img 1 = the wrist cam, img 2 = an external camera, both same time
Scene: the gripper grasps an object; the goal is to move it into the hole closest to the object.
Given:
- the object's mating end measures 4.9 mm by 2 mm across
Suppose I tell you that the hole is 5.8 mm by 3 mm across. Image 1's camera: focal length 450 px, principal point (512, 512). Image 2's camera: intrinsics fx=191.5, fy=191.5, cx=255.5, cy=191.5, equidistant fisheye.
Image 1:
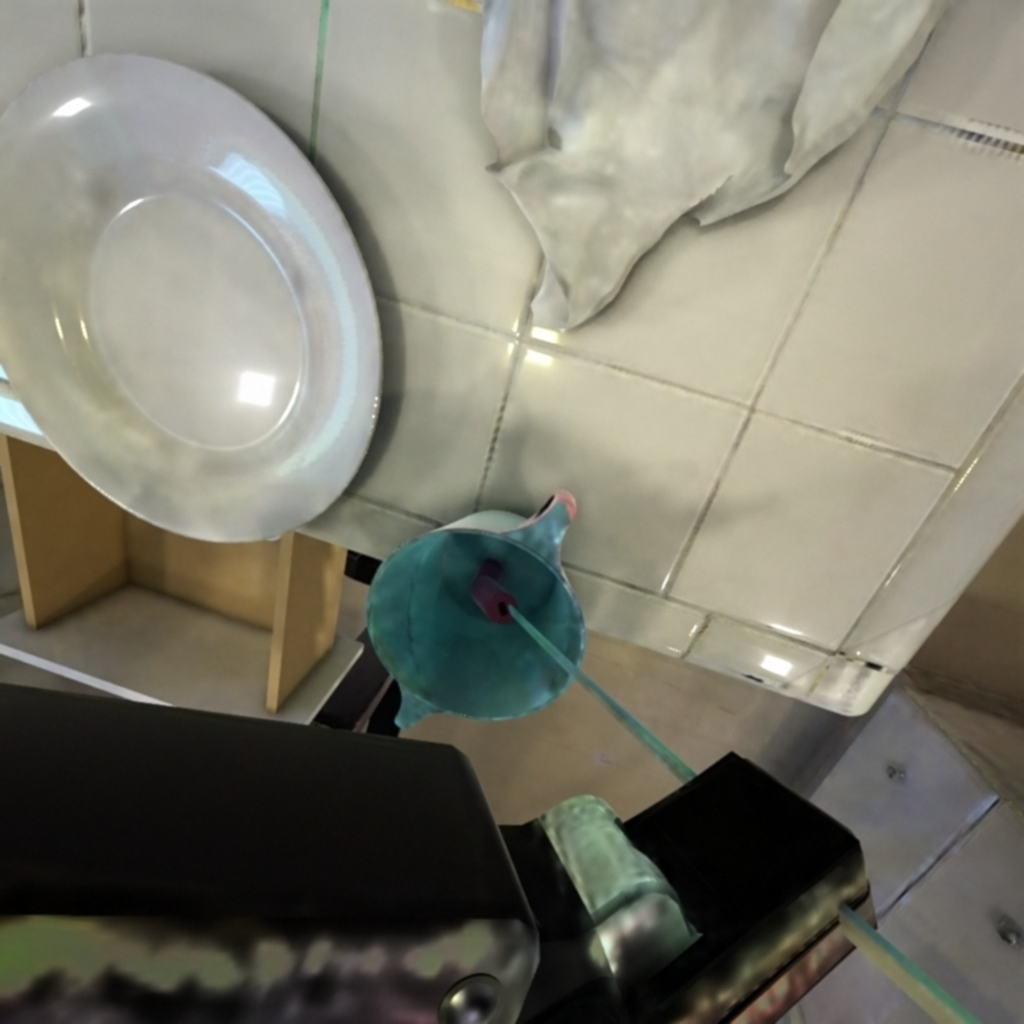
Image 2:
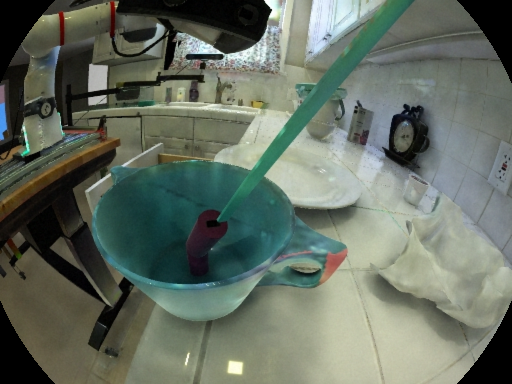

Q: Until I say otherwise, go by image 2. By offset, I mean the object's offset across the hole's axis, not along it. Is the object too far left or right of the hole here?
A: right

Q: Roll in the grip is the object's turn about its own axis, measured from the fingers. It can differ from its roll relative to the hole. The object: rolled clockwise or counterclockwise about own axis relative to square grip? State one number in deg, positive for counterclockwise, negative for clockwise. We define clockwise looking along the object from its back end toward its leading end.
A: 2

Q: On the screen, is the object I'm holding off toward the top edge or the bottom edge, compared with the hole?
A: bottom

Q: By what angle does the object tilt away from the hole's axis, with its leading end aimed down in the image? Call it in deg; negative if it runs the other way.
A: -1

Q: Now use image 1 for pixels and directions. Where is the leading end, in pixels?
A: (510, 609)

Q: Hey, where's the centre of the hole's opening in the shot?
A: (502, 608)

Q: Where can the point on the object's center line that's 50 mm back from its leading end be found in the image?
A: (559, 654)

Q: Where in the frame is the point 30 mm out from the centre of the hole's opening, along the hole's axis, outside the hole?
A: (525, 631)

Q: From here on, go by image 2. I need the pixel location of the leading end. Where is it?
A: (221, 220)

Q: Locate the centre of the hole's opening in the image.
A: (213, 223)

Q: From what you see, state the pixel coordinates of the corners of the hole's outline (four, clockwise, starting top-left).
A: (206, 221), (218, 219), (220, 225), (207, 227)

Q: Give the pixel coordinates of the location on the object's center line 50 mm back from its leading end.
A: (298, 127)

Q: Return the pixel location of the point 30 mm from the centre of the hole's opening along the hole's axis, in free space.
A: (240, 186)

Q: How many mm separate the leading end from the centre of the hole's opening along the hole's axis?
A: 7 mm

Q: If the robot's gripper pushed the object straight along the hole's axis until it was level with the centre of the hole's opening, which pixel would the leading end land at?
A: (216, 227)

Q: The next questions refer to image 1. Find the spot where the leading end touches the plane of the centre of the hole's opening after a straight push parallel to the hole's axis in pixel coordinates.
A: (505, 604)

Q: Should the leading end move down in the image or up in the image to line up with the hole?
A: Down

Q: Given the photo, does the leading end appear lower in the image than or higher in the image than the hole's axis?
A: Higher
